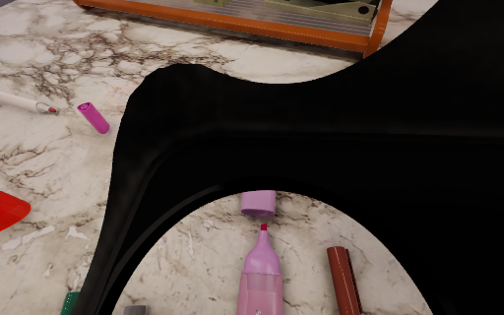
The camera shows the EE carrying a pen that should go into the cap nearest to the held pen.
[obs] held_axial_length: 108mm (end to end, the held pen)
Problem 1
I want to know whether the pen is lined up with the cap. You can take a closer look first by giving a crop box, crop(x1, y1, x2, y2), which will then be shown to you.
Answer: crop(220, 190, 320, 290)
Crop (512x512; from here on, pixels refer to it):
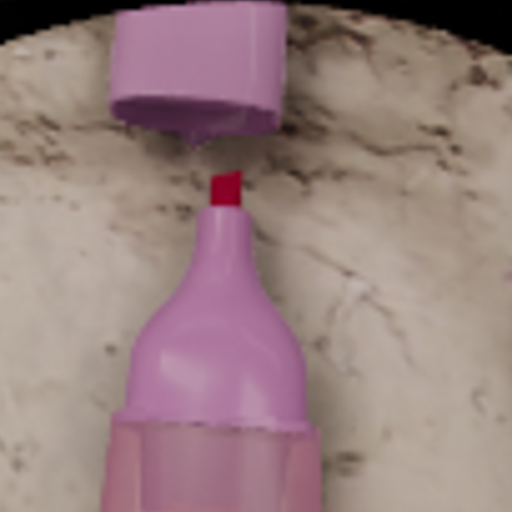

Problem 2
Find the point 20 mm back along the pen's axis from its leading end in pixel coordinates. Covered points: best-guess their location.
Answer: (219, 329)

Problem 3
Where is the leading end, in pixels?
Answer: (227, 169)

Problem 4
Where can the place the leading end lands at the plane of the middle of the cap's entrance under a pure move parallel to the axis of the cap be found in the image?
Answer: (230, 123)

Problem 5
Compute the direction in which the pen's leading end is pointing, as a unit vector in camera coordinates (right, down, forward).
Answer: [0.08, -0.83, 0.55]

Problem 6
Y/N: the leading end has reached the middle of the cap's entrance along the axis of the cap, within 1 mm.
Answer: no

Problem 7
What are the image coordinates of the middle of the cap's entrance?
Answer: (194, 116)

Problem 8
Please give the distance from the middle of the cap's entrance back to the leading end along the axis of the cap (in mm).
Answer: 6

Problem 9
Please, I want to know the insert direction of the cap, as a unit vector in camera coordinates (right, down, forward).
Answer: [0.09, -0.84, 0.53]

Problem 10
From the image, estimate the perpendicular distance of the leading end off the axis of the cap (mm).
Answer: 5
